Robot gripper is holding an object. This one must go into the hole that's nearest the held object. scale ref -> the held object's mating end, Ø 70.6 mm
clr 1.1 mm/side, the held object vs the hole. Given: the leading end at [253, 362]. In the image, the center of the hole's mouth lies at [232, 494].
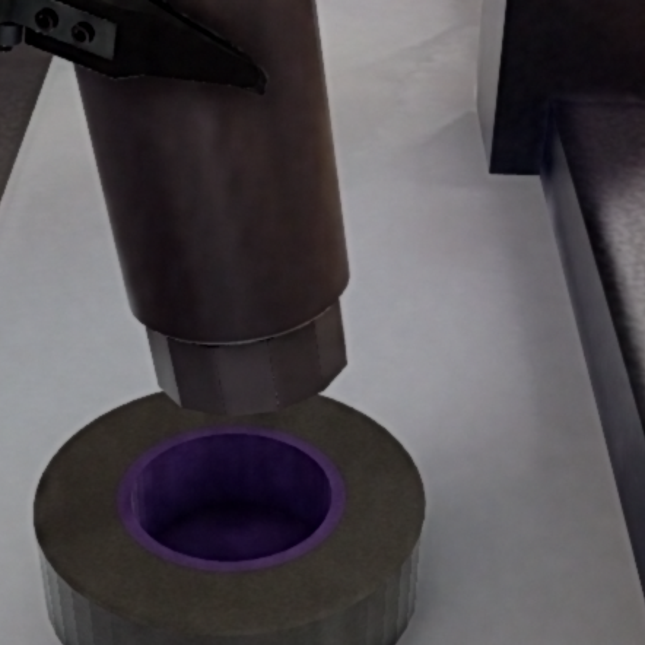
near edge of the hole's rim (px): [233, 562]
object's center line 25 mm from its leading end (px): [241, 296]
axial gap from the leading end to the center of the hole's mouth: 67.8 mm
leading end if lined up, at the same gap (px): [227, 340]
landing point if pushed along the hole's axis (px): [256, 516]
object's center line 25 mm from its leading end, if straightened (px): [252, 298]
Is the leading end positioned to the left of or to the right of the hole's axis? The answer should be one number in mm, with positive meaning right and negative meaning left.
8.4
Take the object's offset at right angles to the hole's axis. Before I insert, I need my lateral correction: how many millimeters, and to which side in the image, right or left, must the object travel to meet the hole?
8.4 mm, left
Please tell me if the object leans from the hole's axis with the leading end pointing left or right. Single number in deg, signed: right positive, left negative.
7.6
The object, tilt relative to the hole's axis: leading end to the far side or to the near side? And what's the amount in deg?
3.9 deg to the near side
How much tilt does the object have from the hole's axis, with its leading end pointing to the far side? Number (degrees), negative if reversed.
-3.9
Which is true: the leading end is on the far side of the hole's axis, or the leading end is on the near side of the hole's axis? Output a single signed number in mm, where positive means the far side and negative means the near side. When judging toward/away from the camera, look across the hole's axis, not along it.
-12.8
